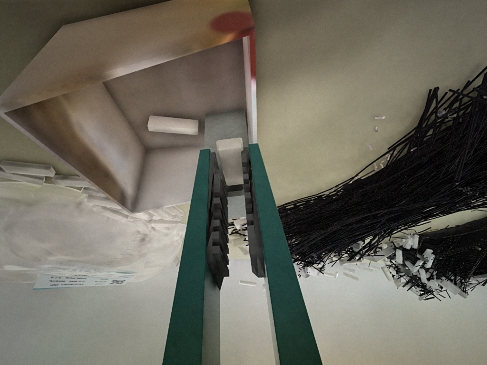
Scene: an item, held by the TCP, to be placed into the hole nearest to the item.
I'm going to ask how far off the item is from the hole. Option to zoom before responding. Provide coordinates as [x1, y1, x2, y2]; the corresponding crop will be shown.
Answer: [190, 110, 290, 210]
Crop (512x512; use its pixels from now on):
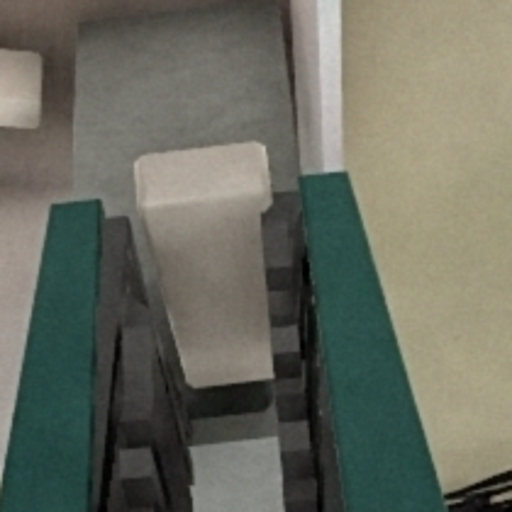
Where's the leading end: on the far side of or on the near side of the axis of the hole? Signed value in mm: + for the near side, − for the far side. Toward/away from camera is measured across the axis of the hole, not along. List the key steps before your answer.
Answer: Leading end at [236, 361], hole at [214, 387]
Gap along the axis ≈ 1.1 mm
Pushed straight in, it lands at [237, 367]
Its miss has a component of 14.4 px to the far side
Scale that way ≈ 8.01 px/mm
Offset = 14.4 / 8.01 = 1.8 mm
So: -1.8
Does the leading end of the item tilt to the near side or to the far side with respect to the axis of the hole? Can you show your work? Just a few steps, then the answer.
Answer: If it were straight, the item would be seen about 33° from end-on
It's seen about 28° from end-on
Its tail end leans 33 - 28 = 5° to the near side, so its leading end points to the far side
So: Far side
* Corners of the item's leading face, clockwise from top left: [184, 344], [283, 332], [289, 379], [188, 392]
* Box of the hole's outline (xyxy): [156, 353, 273, 423]
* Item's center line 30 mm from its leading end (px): [204, 188]
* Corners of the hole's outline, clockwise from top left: [156, 366], [268, 353], [273, 410], [158, 423]
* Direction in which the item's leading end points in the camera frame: [0.05, 0.45, 0.89]
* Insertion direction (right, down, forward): [0.08, 0.53, 0.84]
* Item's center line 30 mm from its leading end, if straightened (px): [193, 162]
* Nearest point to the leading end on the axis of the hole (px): [212, 382]
